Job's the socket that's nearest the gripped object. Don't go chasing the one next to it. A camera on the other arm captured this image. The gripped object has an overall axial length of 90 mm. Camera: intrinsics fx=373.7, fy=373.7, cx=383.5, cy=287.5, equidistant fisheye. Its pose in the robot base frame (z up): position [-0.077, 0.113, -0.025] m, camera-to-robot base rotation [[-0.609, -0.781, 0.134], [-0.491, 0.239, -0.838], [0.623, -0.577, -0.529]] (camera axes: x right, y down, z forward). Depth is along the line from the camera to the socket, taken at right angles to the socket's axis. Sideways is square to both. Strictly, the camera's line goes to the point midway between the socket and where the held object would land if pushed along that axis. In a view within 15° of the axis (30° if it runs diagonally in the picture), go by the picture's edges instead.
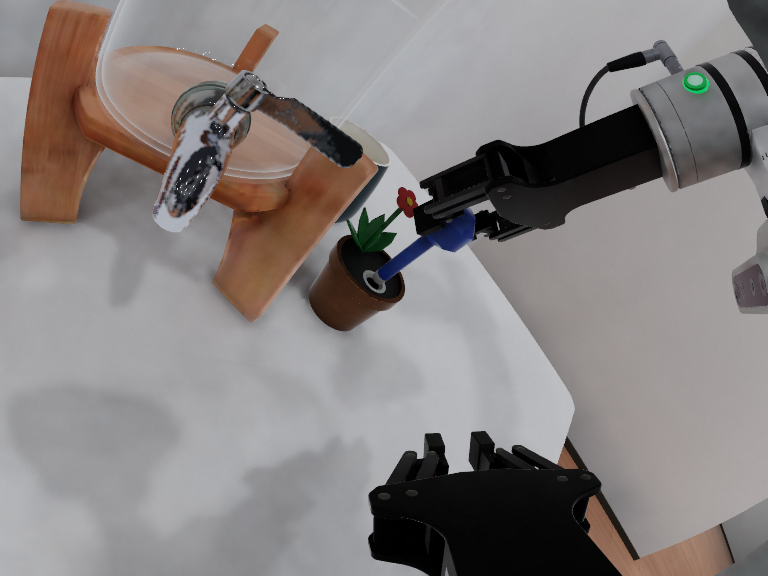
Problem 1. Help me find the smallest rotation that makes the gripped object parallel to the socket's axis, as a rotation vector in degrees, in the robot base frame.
[3, 6, 0]
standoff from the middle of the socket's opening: 3 mm
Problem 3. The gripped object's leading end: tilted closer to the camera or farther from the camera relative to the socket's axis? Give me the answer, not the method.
farther
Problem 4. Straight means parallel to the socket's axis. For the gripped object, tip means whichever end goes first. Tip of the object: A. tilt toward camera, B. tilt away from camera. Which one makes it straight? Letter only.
A
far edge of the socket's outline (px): [378, 278]
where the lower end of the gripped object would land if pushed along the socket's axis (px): [374, 281]
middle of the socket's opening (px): [374, 281]
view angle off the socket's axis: 57.7 degrees
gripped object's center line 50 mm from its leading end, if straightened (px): [420, 237]
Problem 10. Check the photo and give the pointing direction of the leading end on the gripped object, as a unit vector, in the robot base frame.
[0.11, -0.06, -0.99]
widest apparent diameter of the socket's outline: 20 px
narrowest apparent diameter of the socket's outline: 10 px
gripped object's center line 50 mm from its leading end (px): [423, 243]
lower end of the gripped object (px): [376, 279]
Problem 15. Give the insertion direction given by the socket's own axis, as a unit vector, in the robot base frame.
[0.00, 0.00, -1.00]
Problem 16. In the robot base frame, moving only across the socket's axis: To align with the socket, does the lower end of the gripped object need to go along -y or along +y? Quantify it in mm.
0 mm
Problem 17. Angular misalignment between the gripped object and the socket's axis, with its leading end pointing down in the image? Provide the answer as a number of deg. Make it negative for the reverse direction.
-5.3
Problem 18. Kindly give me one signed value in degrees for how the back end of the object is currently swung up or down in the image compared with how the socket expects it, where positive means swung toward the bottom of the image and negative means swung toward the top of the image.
+5.3°
